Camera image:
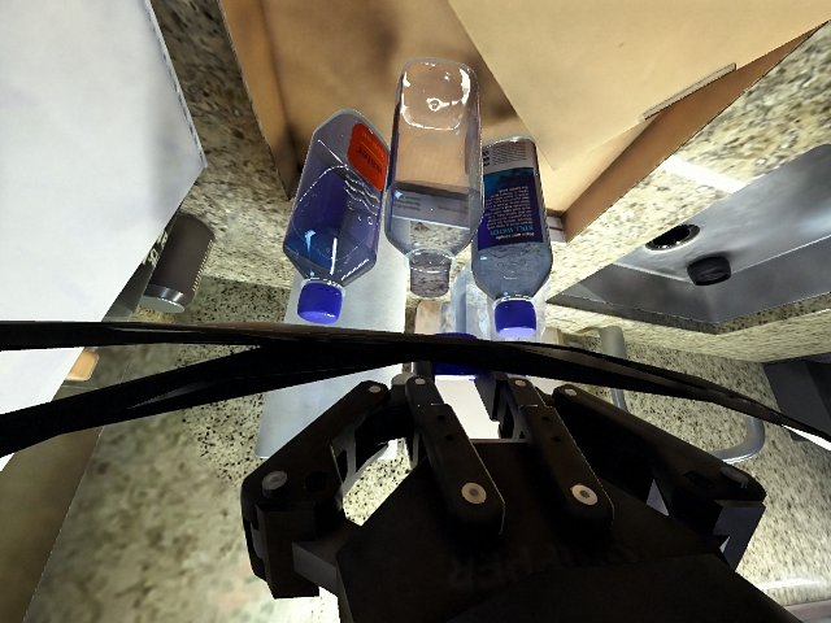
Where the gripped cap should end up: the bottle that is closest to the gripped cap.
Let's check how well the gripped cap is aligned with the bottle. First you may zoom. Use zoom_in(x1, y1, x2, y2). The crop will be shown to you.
zoom_in(370, 250, 540, 420)
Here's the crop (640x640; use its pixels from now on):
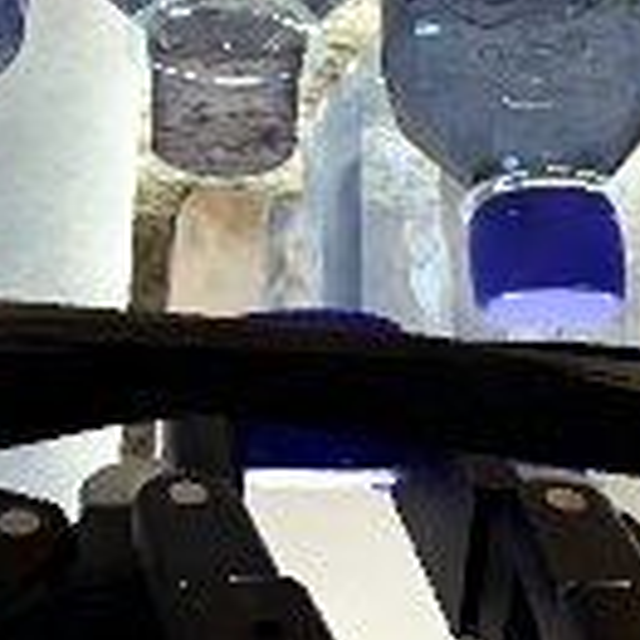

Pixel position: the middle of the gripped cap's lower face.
(305, 329)

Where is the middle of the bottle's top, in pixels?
(222, 148)

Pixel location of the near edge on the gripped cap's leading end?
(310, 307)

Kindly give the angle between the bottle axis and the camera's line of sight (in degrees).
63.5

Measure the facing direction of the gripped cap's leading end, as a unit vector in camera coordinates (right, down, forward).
[0.02, -0.96, 0.29]

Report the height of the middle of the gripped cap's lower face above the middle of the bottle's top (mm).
29.3

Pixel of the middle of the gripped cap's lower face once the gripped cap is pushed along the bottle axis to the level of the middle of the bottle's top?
(305, 152)
